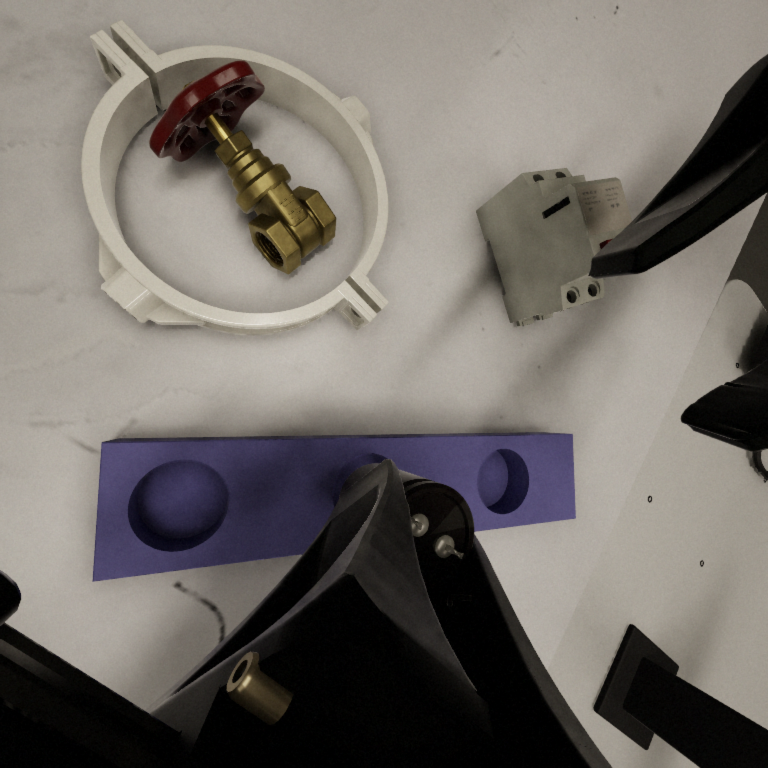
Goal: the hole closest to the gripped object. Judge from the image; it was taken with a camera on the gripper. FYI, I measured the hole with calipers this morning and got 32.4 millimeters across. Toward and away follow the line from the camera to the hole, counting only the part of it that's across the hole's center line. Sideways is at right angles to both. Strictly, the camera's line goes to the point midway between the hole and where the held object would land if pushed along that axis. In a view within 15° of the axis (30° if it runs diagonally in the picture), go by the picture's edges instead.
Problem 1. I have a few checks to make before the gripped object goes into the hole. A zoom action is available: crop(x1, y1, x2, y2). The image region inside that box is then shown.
crop(270, 360, 500, 590)
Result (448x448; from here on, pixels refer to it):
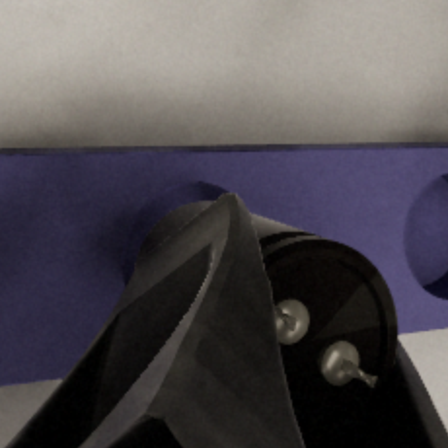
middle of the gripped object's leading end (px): (200, 271)
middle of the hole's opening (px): (192, 255)
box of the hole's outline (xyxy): [121, 181, 258, 330]
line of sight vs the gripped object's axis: 22.6 degrees
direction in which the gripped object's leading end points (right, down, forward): [-0.36, 0.08, 0.93]
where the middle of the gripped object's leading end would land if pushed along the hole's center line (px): (176, 257)
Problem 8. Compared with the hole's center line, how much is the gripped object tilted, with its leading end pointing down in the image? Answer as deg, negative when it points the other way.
-0.9
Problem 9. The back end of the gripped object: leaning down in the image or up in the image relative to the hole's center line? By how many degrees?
down, 0.9 degrees
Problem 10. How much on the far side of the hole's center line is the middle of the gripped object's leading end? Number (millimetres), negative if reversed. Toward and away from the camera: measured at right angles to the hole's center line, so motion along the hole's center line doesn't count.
-3.2
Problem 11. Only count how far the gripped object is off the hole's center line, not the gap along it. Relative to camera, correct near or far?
Far
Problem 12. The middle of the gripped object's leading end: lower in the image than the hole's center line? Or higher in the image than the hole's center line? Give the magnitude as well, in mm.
lower, 2.1 mm
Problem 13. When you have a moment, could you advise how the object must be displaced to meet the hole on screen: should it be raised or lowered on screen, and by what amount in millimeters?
Raised, 2.1 mm
